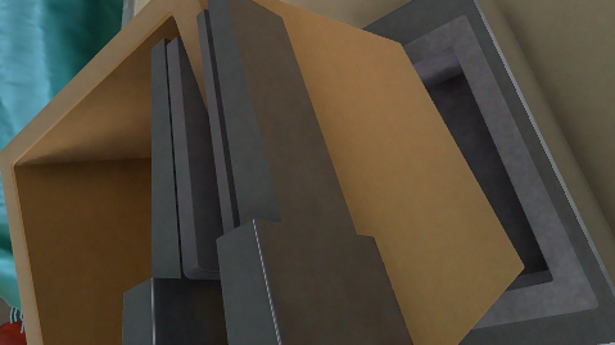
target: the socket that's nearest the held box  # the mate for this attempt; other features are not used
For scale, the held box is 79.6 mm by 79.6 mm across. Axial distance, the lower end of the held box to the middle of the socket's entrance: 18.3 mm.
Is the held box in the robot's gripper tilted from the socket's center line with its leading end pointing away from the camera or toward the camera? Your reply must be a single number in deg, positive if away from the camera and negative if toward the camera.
1
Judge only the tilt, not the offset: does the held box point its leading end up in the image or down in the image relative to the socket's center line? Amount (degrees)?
up, 5°
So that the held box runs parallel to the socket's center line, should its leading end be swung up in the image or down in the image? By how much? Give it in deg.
down, 5°
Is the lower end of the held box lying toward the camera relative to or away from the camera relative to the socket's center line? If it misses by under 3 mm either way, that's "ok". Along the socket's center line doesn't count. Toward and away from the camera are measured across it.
away
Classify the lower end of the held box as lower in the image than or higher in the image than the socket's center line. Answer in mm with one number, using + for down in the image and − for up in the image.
1.3
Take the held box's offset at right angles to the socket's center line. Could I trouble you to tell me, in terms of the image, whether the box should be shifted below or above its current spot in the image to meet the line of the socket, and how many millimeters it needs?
Above, 1.3 mm
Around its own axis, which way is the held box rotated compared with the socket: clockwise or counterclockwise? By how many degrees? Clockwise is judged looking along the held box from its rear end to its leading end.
counterclockwise, 6°
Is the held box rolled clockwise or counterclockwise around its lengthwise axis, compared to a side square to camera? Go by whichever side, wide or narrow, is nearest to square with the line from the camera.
counterclockwise
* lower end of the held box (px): [360, 193]
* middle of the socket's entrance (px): [392, 188]
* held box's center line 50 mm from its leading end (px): [274, 213]
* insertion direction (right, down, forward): [0.61, 0.18, 0.77]
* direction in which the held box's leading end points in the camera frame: [0.59, 0.10, 0.80]
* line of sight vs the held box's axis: 29°
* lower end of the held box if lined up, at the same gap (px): [370, 189]
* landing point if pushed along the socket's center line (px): [383, 192]
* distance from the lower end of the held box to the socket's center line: 4.3 mm
